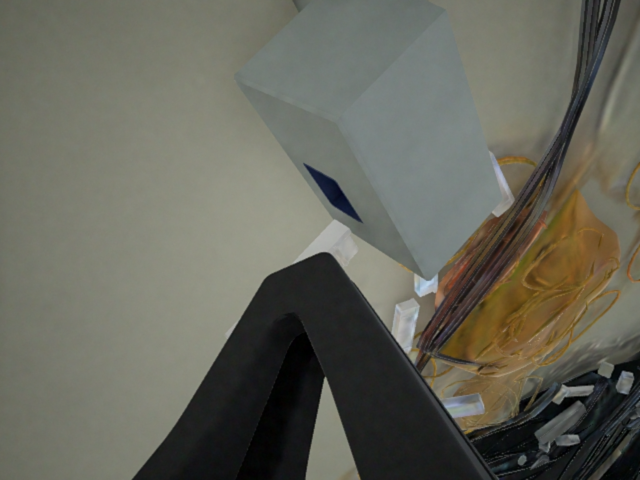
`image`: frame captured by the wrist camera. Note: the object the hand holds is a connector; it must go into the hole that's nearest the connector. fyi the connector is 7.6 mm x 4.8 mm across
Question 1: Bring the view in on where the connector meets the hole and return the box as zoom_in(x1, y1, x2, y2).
zoom_in(270, 140, 450, 320)
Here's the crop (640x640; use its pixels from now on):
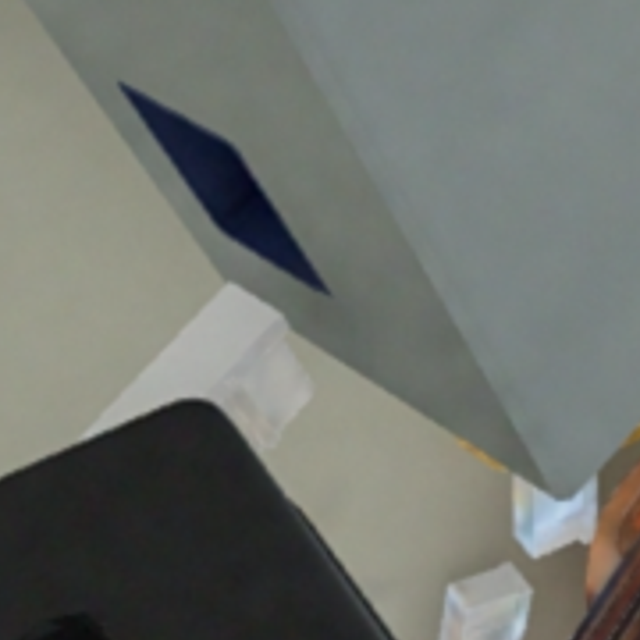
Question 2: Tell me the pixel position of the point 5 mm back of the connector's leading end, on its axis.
(221, 397)
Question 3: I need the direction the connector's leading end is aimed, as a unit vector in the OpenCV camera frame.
[0.68, -0.71, 0.17]
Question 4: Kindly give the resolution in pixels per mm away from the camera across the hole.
4.3
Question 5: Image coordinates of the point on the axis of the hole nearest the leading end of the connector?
(193, 225)
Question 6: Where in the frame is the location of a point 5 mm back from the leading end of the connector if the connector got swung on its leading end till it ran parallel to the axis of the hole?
(221, 398)
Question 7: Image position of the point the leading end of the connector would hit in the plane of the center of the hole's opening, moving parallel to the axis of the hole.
(311, 302)
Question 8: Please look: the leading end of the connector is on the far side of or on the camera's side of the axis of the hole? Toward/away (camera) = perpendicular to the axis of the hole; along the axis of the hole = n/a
far side
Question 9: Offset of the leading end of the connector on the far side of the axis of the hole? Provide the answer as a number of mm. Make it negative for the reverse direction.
5.3
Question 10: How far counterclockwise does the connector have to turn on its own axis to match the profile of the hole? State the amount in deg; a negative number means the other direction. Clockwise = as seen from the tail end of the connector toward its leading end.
0.5
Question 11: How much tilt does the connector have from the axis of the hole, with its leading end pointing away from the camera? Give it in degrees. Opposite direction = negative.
1.4
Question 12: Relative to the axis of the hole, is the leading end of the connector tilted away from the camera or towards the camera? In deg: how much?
away, 1.4 degrees
